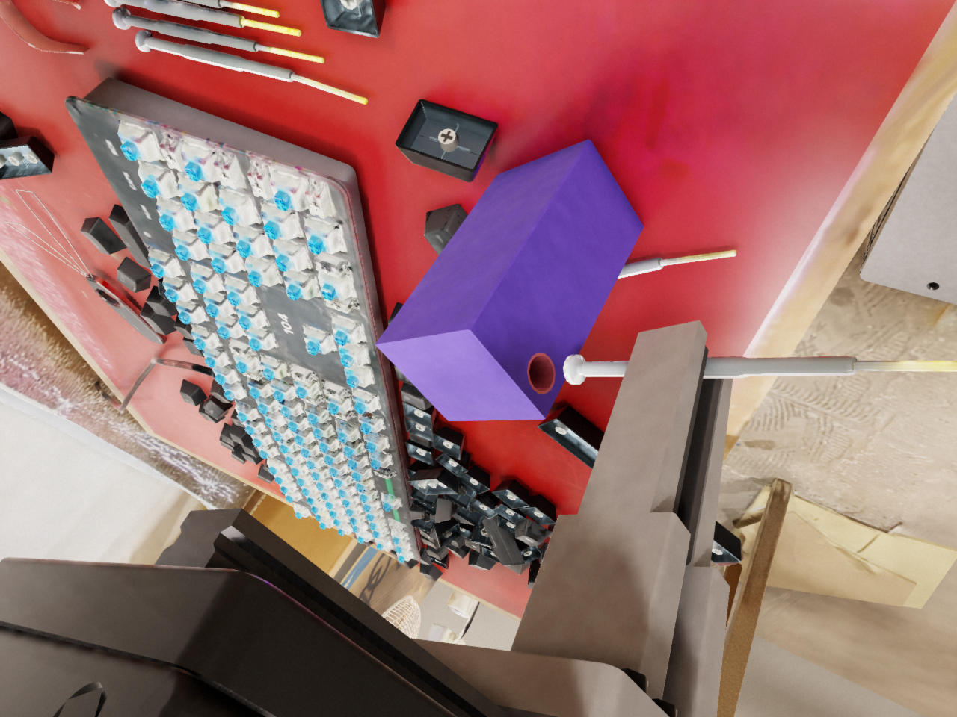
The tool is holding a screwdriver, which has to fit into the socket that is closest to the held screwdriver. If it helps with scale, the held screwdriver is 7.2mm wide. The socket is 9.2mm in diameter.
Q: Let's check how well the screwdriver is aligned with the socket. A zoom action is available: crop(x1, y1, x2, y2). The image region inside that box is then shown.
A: crop(480, 290, 640, 450)
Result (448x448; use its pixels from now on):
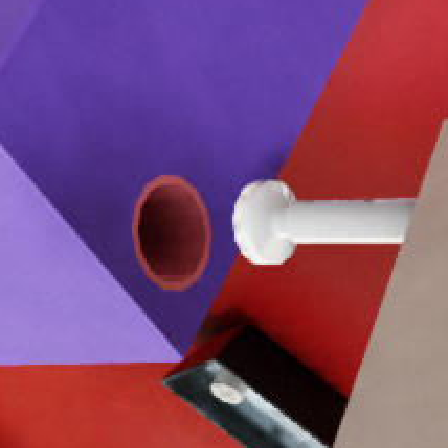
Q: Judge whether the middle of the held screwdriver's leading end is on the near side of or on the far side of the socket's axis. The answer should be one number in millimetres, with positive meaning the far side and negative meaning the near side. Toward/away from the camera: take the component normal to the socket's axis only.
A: -3.4
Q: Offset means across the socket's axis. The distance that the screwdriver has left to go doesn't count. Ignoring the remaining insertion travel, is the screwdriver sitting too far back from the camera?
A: No.
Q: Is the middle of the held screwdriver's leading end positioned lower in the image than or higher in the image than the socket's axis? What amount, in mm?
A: 0.3 mm higher
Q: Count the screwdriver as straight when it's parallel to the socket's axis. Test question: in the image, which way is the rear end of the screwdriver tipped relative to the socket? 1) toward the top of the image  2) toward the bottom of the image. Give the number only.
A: 2
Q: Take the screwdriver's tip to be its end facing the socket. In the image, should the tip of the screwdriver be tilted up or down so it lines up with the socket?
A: down
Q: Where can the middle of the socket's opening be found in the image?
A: (172, 232)
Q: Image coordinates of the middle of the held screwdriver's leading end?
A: (256, 222)
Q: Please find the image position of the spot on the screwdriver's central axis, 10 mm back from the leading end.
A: (352, 221)
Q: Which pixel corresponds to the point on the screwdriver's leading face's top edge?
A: (254, 180)
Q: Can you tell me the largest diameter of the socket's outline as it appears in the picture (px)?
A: 99
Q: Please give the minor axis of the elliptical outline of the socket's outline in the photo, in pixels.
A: 66
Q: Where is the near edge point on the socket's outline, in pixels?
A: (137, 235)
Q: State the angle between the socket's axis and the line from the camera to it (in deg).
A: 48
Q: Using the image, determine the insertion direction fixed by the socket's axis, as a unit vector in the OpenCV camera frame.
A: [-0.68, 0.08, 0.73]
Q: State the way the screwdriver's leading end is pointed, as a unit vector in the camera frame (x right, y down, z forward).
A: [-0.69, 0.02, 0.72]
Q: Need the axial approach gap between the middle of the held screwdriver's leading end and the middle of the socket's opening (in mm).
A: 12.6
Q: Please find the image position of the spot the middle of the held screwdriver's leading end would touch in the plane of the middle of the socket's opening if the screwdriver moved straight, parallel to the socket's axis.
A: (146, 231)
